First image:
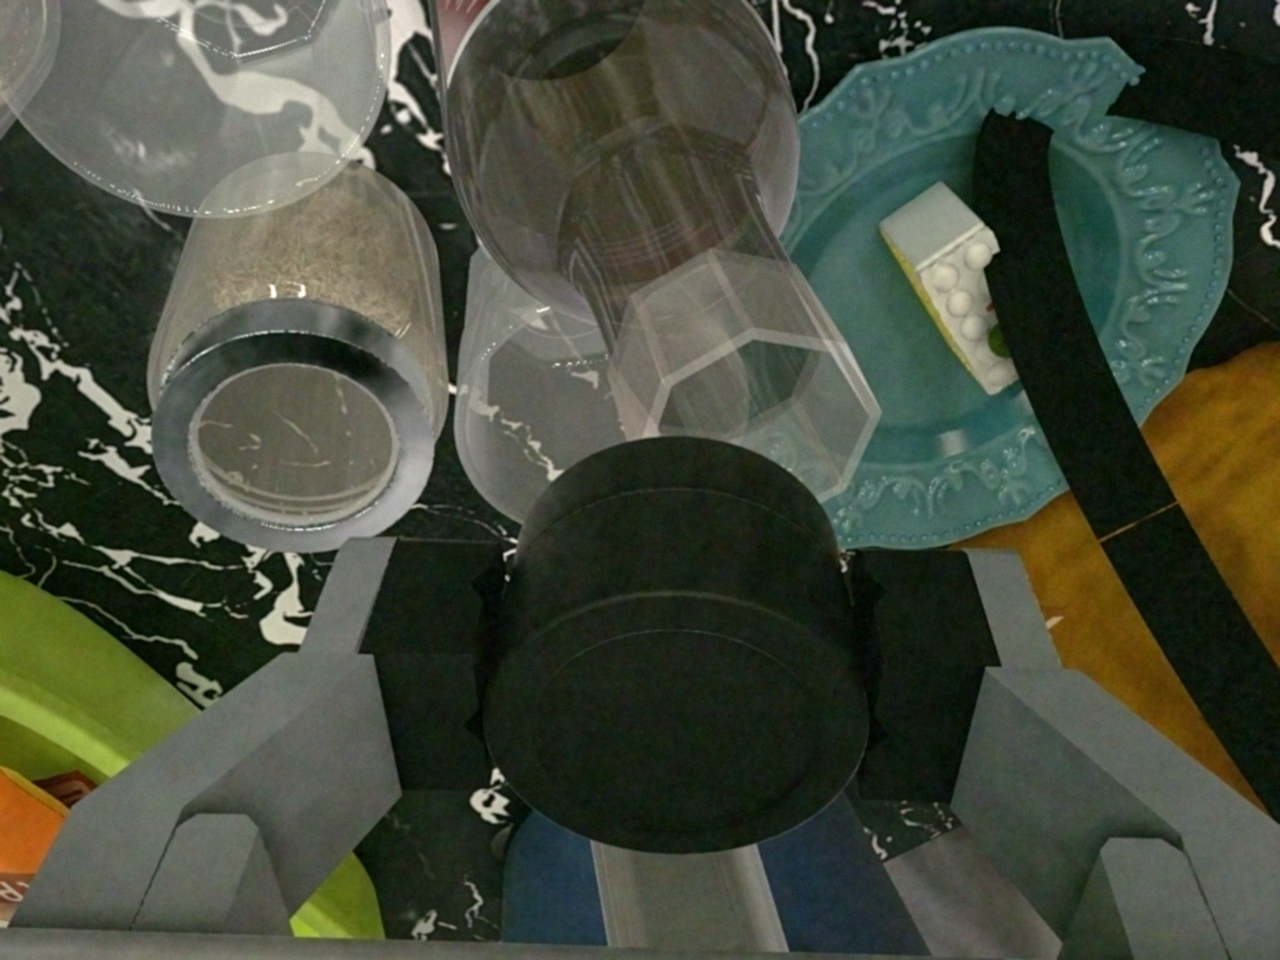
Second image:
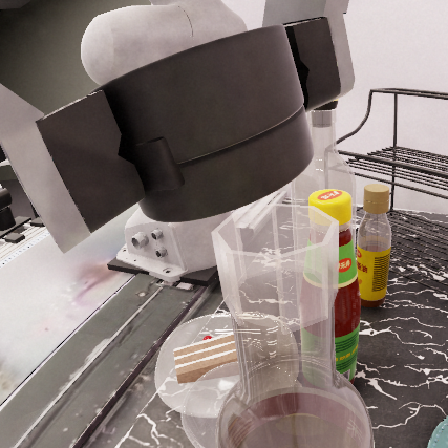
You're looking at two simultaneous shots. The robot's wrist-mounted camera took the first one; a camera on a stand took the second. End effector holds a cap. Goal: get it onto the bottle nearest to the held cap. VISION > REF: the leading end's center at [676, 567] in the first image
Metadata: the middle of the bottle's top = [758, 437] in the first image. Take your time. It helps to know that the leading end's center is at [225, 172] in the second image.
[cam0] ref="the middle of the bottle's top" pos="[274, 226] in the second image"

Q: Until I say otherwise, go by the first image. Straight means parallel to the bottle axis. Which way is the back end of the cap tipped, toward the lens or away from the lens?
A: Toward the lens

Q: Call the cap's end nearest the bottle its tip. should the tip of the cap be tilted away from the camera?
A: no

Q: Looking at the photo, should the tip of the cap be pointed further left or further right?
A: It should be pointed further left.

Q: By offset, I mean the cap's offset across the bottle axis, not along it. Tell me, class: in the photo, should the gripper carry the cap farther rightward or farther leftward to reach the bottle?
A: It should carry it farther rightward.

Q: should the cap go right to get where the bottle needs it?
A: yes

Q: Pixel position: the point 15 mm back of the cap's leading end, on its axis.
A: [675, 671]

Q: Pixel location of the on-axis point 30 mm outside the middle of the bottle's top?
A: [842, 618]

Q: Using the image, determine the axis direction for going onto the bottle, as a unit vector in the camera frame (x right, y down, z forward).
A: [-0.18, -0.60, 0.78]

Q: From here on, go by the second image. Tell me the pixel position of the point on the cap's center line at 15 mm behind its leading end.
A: [198, 95]

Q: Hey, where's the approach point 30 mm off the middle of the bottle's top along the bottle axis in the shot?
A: [264, 92]

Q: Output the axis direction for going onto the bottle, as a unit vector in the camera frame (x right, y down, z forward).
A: [0.06, 0.87, 0.49]

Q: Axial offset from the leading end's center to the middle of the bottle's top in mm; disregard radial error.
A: 16.7 mm

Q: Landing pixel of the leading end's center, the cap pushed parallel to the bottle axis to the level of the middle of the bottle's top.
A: [236, 252]

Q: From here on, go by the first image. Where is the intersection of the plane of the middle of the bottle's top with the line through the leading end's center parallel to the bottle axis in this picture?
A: [647, 472]

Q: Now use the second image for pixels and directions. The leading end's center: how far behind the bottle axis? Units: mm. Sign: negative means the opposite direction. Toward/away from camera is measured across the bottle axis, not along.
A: -10.2

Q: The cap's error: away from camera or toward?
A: Toward the camera.
